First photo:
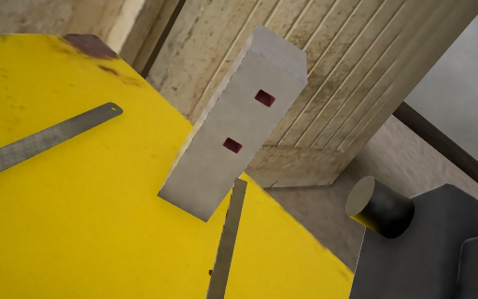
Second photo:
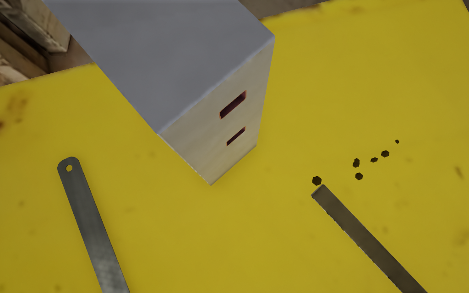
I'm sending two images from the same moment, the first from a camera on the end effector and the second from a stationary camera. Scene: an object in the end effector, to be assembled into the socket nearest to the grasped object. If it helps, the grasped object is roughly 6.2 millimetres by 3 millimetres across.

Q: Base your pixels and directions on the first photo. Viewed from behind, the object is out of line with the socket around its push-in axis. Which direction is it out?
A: Counterclockwise

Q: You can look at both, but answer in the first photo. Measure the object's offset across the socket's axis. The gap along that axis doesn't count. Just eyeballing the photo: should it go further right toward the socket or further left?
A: It should go further left.

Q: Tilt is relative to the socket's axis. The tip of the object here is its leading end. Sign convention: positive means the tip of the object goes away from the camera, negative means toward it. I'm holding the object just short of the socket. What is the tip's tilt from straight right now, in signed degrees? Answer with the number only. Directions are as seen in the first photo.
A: -4.8

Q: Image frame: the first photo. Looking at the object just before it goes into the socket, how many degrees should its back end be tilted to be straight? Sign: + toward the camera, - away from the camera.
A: +4.8°

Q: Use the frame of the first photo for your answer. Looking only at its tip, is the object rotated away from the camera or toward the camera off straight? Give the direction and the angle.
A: Toward the camera, 4.8°
